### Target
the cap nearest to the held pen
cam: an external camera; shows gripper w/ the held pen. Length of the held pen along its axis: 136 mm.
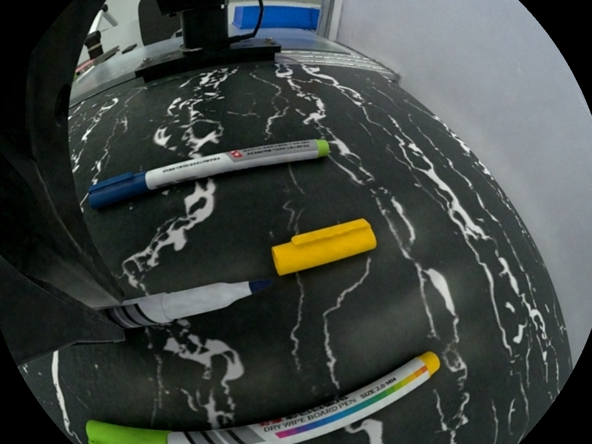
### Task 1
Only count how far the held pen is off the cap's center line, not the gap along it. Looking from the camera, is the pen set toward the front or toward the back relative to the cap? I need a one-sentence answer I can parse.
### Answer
It is set toward the front.

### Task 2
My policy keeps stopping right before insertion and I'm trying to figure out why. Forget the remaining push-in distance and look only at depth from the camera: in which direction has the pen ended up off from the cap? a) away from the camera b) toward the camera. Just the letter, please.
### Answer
b

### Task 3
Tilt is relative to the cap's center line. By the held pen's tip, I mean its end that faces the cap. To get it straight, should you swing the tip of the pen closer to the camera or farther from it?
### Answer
farther

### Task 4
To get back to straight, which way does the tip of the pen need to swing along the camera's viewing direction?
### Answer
Away from the camera

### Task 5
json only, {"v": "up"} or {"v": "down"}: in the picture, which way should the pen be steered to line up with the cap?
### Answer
{"v": "up"}

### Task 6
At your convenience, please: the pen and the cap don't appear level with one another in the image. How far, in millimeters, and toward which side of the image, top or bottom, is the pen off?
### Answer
Toward the bottom, 6.3 mm
